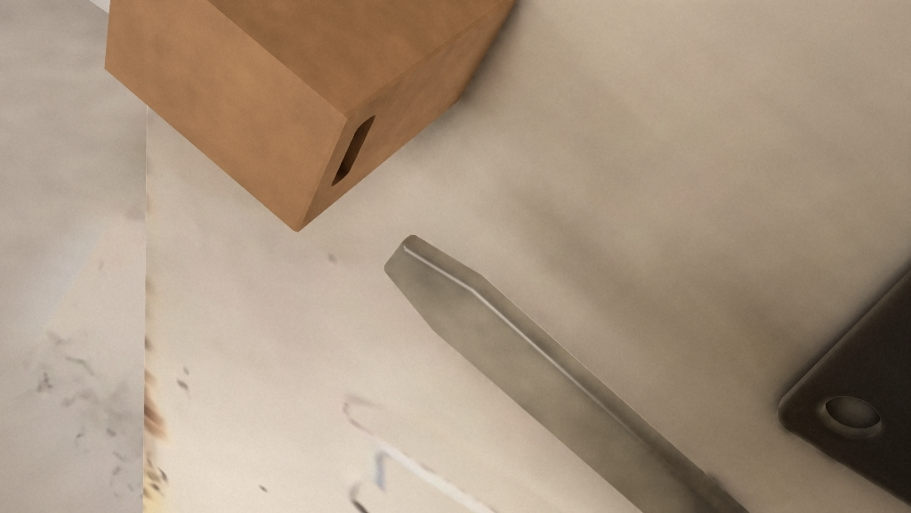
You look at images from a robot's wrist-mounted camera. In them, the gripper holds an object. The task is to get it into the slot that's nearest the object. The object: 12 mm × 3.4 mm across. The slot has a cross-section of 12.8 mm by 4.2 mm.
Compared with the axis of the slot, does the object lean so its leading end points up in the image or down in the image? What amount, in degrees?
1° up

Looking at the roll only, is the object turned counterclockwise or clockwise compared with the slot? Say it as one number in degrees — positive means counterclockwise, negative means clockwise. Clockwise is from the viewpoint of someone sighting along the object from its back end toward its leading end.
-4

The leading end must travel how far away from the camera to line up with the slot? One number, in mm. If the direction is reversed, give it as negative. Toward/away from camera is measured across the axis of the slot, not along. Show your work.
Leading end at (395, 250), slot at (352, 151)
Gap along the axis ≈ 12.2 mm
Pushed straight in, it lands at (326, 190)
Its miss has a component of 4.9 px away from the camera
Scale that way ≈ 1.84 px/mm
Offset = 4.9 / 1.84 = 2.7 mm
Final answer: -2.7

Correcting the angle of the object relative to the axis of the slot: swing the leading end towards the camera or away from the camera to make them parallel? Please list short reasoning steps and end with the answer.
Leading end at (395, 250)
30 mm back along its center line: (567, 400)
If it were straight, that would be at (571, 399)
The difference has a component of 2.4 px away from the camera
At about 1.25 px/mm, that's 2.4 / 1.25 = 1.9 mm
Its back end leans asin(1.9 / 30) = 4° that way, so its leading end points towards the camera
Final answer: Away
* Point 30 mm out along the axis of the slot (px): (531, 302)
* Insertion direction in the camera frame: [-0.76, -0.64, 0.06]
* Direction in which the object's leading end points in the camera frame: [-0.75, -0.66, 0.00]
